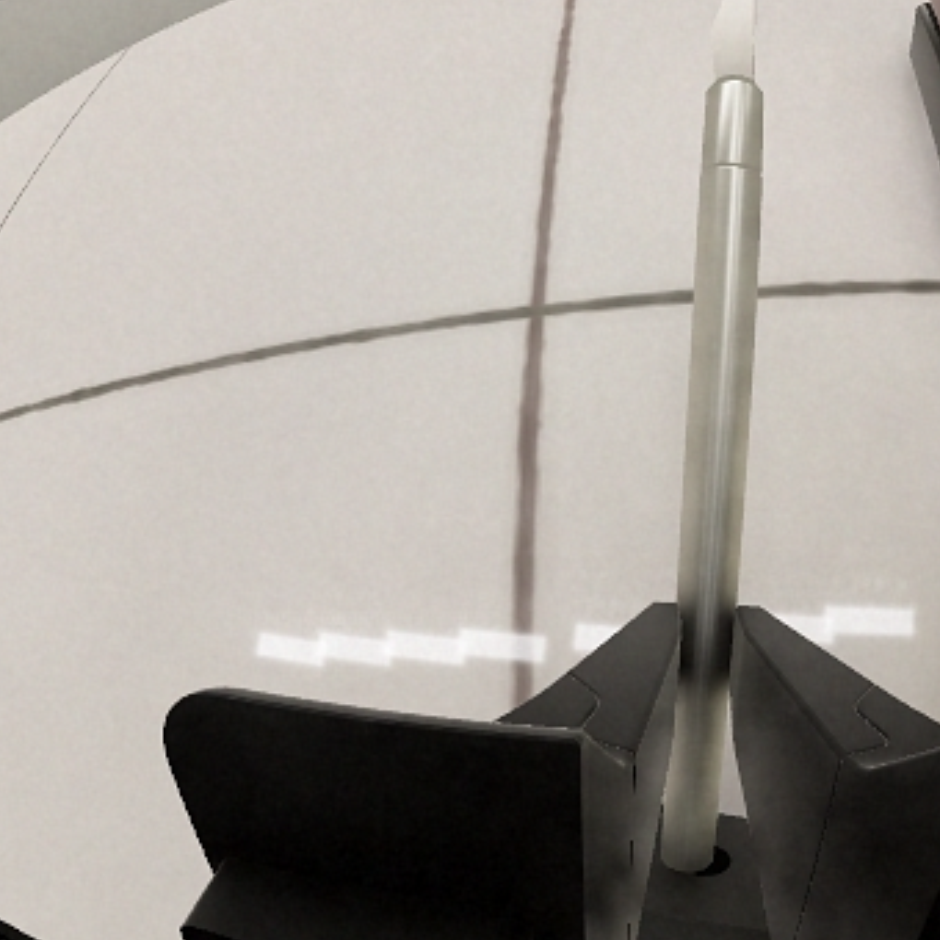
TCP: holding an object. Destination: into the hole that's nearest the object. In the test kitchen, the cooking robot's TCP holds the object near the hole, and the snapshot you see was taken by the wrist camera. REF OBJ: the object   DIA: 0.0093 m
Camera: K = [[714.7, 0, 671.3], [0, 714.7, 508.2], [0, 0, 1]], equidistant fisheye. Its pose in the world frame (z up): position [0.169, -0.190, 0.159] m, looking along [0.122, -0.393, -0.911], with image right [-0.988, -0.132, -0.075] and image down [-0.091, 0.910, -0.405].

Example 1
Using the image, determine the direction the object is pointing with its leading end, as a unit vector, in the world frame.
[-0.02, 0.84, -0.54]
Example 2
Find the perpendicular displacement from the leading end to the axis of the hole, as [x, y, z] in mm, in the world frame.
[-2.8, -1.5, -2.4]
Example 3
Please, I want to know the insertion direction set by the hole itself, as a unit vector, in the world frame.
[-0.01, 0.85, -0.53]
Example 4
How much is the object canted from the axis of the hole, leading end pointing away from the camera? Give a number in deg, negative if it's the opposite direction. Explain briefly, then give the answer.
Leading end at (686, 860)
50 mm back along its center line: (706, 597)
If it were straight, that would be at (708, 595)
The difference has a component of 1.9 px towards the camera
At about 1.68 px/mm, that's 1.9 / 1.68 = 1.1 mm
Its back end leans asin(1.1 / 50) = 1° that way, so its leading end points away from the camera
Answer: +1
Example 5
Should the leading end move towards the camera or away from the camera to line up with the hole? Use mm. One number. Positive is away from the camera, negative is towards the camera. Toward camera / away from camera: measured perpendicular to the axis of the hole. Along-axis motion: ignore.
+2.7
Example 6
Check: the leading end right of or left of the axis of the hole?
left
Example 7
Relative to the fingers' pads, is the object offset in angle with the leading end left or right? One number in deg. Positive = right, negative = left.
0
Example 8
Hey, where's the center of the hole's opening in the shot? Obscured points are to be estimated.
(702, 859)
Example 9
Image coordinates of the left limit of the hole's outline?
(674, 856)
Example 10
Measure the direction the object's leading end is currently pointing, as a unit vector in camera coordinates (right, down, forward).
[-0.05, 0.98, 0.16]
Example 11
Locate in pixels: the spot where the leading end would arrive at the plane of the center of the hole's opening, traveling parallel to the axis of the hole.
(686, 866)
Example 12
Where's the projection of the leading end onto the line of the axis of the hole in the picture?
(703, 853)
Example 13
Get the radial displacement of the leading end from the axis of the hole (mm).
3.9 mm
